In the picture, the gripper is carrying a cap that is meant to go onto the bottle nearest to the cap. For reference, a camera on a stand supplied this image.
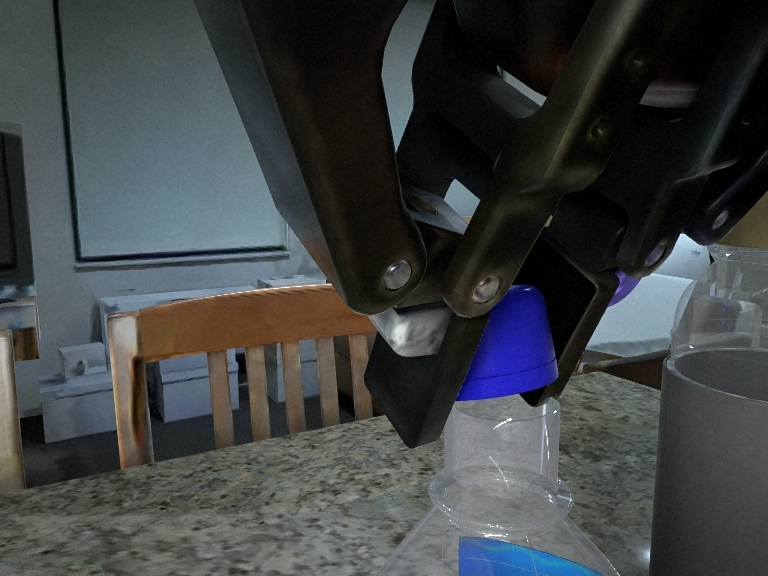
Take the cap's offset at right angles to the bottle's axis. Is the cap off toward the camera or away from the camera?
toward the camera
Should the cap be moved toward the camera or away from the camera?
away from the camera
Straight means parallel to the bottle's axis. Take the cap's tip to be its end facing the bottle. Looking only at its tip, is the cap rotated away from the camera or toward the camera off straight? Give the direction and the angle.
Toward the camera, 6°
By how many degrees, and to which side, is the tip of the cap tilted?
10° to the right
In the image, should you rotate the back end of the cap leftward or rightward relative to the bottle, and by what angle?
Rightward, 10°
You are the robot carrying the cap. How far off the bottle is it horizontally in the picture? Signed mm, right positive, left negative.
-3.1 mm
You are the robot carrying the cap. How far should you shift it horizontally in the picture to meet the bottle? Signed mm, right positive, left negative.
+3.1 mm
